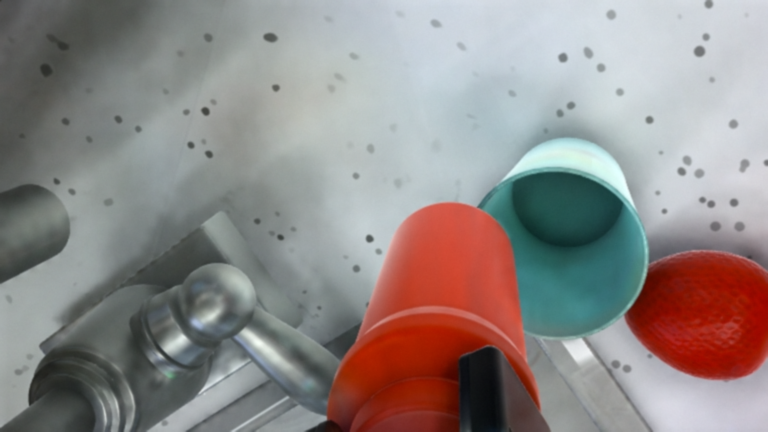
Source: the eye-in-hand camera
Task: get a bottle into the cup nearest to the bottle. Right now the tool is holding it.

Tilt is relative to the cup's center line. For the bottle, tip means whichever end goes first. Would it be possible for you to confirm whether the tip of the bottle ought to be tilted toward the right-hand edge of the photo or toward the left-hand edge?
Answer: It ought to be tilted toward the right-hand edge.
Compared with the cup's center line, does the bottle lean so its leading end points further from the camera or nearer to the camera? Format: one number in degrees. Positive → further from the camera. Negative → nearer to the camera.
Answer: -1.7
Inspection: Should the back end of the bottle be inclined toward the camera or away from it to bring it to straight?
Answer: The back end should be inclined 1.7° toward the camera.
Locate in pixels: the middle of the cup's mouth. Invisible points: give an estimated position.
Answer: (554, 256)
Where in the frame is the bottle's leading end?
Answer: (450, 259)
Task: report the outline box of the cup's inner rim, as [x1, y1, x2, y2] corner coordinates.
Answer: [469, 172, 644, 336]
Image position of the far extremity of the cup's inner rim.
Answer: (524, 330)
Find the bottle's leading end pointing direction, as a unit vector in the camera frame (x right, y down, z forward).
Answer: [0.11, -0.34, 0.93]
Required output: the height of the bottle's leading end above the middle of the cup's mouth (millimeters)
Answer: 20.6 mm
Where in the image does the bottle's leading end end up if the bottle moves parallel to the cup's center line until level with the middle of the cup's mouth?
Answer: (463, 235)
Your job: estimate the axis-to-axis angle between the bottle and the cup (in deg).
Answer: 8.5°
